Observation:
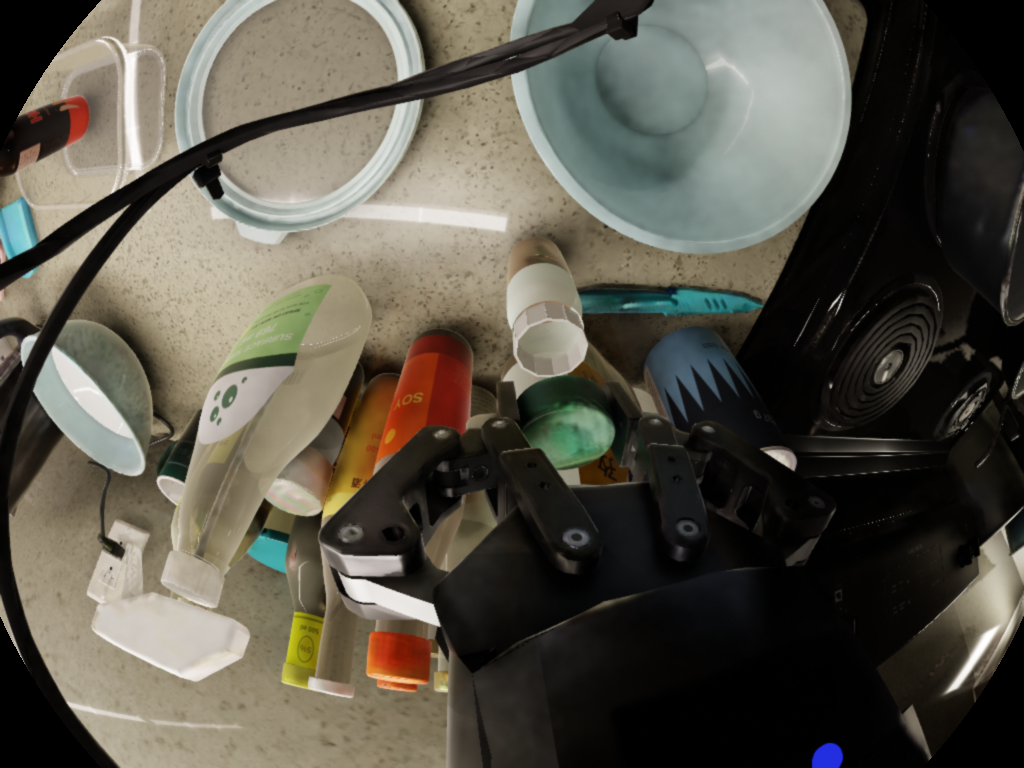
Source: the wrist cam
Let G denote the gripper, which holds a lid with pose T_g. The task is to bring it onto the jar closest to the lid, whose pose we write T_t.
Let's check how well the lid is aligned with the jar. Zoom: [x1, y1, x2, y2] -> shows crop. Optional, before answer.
[490, 310, 680, 500]
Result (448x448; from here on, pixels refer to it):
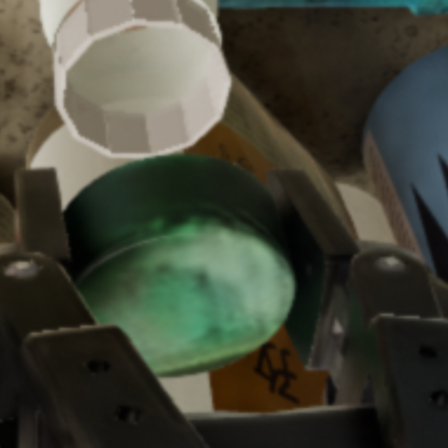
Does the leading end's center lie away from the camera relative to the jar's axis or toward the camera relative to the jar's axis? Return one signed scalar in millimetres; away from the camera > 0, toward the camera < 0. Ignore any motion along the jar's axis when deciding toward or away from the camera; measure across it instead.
+6.9
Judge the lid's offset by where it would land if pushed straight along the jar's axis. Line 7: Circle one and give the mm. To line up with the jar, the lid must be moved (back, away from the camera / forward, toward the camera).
Forward, toward the camera, 6.9 mm
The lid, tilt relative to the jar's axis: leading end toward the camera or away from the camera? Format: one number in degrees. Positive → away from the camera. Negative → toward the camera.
-1
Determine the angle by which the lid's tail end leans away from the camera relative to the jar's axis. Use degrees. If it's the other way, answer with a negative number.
+1
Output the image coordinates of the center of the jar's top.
(143, 93)
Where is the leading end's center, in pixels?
(166, 238)
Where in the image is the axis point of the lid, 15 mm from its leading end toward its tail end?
(177, 302)
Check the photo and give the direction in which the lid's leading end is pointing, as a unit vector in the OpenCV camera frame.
[-0.04, -0.68, 0.73]
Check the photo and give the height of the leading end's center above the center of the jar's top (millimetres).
34.2 mm
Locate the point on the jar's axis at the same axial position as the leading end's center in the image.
(163, 211)
